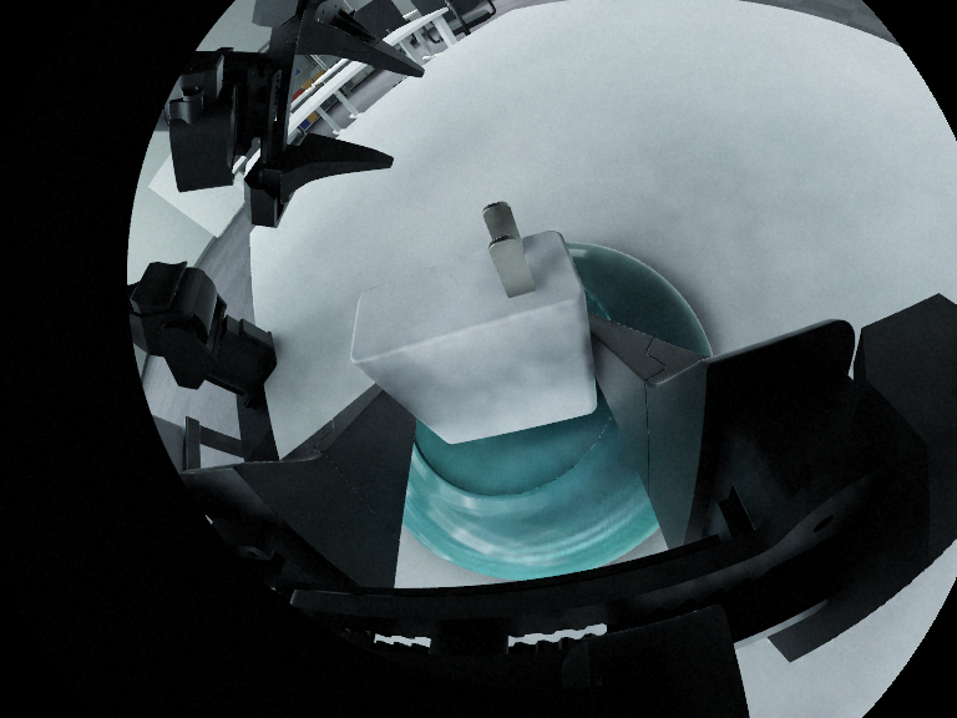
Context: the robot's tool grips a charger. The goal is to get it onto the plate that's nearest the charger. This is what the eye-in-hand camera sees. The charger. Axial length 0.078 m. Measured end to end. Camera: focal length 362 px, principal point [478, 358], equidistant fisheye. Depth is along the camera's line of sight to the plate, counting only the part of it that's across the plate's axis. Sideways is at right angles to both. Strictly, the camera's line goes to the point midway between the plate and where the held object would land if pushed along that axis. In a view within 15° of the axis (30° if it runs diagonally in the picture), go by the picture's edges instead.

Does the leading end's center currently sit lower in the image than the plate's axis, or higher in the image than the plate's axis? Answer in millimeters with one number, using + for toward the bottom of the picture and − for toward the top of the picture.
5.1
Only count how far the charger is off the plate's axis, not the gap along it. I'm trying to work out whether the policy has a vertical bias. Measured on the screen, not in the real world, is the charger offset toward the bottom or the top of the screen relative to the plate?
Bottom
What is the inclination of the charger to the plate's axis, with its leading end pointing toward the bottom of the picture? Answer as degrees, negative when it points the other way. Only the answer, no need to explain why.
10
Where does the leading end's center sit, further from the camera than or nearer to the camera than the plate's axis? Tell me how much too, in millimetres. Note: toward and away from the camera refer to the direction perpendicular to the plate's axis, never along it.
Nearer, 17.3 mm
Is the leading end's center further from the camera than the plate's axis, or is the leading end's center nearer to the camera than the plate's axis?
Nearer
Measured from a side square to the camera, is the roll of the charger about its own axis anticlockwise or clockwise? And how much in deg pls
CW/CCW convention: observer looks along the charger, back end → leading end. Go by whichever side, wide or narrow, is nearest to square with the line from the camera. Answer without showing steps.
Clockwise, 18°
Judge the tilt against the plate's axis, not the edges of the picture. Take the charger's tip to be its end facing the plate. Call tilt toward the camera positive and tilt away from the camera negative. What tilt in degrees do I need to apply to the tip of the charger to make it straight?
+3°
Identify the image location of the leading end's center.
[515, 399]
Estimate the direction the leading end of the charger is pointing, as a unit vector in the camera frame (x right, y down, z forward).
[0.32, 0.51, 0.80]
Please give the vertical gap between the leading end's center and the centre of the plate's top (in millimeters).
9.2 mm
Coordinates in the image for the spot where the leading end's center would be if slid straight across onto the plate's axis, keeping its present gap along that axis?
[495, 365]
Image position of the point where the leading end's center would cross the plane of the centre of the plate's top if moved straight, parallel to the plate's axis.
[524, 406]
